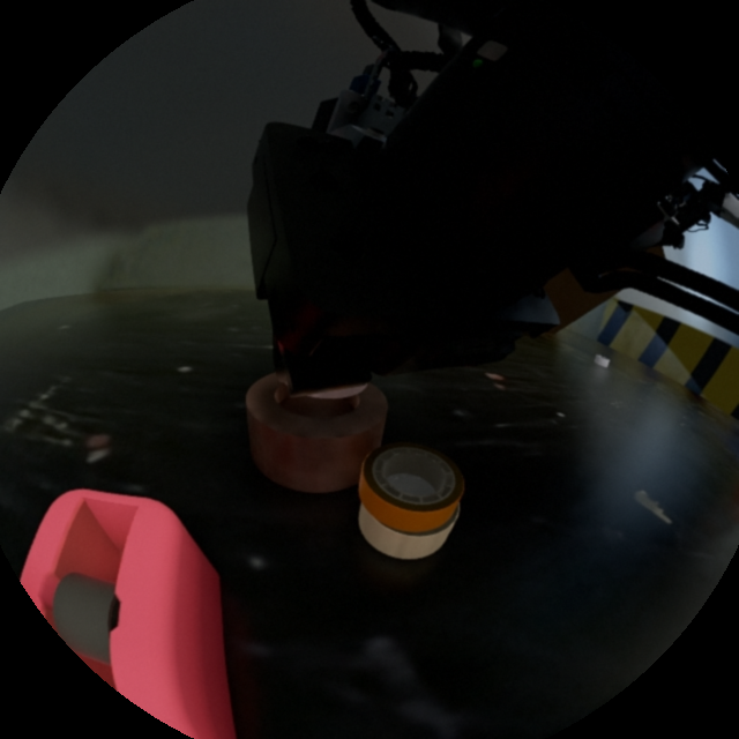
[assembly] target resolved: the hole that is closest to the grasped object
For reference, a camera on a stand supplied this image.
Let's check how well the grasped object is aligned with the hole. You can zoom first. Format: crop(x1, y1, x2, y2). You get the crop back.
crop(260, 300, 420, 460)
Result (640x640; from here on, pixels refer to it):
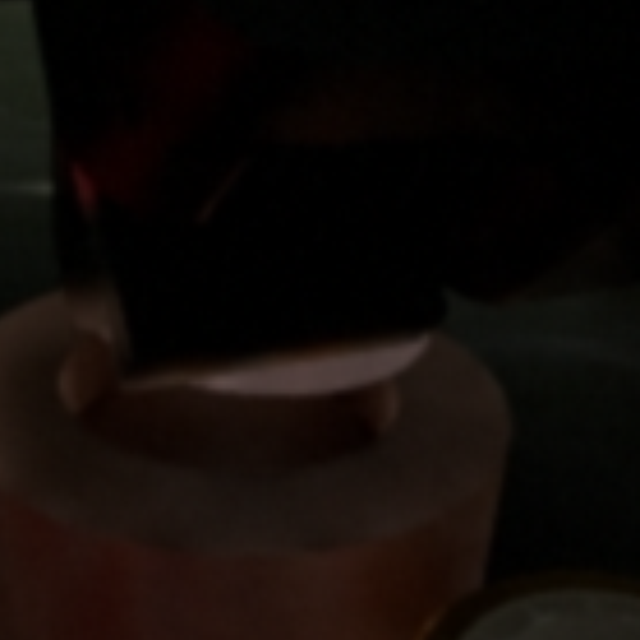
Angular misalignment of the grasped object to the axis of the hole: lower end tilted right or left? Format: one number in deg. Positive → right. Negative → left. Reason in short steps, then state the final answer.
Lower end at (261, 316)
10 mm back along its center line: (266, 244)
If it were straight, that would be at (267, 244)
The difference has a component of 0.7 px left
At about 7.8 px/mm, that's 0.7 / 7.8 = 0.1 mm
Its back end leans asin(0.1 / 10) = 1° that way, so its lower end points right
Answer: 1
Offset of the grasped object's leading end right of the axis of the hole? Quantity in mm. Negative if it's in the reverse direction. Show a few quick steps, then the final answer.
Lower end at (261, 316), hole at (229, 381)
Gap along the axis ≈ 10.1 mm
Pushed straight in, it lands at (256, 384)
Its miss has a component of 27.8 px right
Scale that way ≈ 7.39 px/mm
Offset = 27.8 / 7.39 = 3.8 mm
Answer: 3.8
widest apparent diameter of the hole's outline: 338 px
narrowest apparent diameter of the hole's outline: 161 px
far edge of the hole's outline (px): (235, 311)
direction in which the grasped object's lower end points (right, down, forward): [-0.12, 0.92, 0.36]
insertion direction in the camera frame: [-0.13, 0.92, 0.37]
